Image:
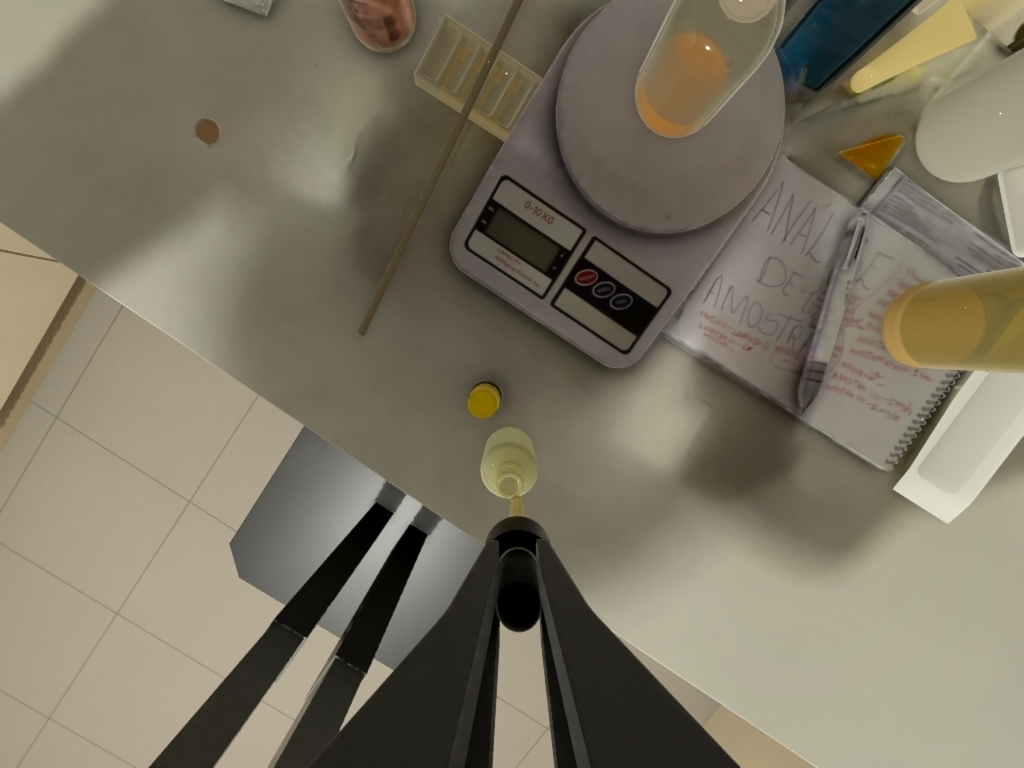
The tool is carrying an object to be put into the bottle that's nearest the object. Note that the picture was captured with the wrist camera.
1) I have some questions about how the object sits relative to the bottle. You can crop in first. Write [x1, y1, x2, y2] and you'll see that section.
[460, 450, 570, 560]
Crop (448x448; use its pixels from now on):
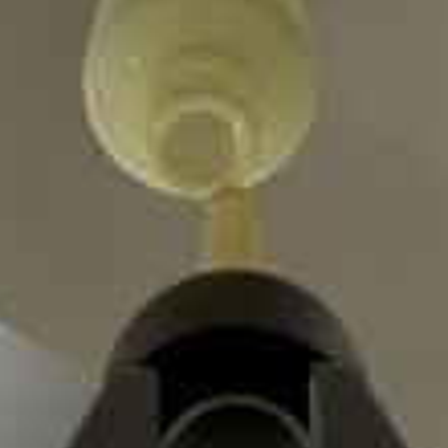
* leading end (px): [230, 200]
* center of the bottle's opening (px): [201, 146]
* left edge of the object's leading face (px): [209, 201]
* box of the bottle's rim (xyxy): [164, 110, 239, 181]
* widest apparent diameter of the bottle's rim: 75 px
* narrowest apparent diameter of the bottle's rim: 72 px
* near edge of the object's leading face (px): [230, 178]
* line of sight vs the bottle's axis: 22°
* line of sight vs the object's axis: 16°
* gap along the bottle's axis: 28 mm
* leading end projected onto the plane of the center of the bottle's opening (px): [227, 118]
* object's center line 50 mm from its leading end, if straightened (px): [241, 430]
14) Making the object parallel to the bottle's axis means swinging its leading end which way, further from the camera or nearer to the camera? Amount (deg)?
nearer, 9°
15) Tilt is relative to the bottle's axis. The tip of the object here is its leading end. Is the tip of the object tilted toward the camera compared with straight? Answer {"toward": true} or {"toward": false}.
{"toward": false}
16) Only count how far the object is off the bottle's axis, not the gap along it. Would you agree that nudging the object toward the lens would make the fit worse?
Yes
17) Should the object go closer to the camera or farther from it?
Farther
